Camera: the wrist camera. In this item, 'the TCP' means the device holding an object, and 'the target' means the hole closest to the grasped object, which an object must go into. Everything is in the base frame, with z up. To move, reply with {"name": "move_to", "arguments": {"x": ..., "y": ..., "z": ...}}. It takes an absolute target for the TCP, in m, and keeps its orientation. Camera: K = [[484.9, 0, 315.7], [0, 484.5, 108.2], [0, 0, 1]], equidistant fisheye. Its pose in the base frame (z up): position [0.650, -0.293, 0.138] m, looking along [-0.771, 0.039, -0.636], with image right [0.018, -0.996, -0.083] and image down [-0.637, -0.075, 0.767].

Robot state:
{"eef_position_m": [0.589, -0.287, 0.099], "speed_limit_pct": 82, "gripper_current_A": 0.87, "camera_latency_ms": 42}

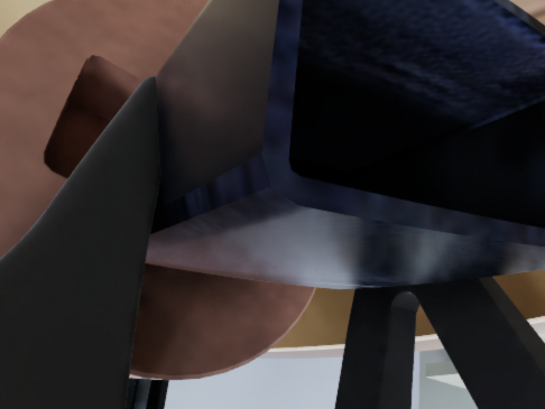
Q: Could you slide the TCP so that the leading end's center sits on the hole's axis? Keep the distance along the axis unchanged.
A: {"name": "move_to", "arguments": {"x": 0.596, "y": -0.279, "z": 0.091}}
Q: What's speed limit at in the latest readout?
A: 82%
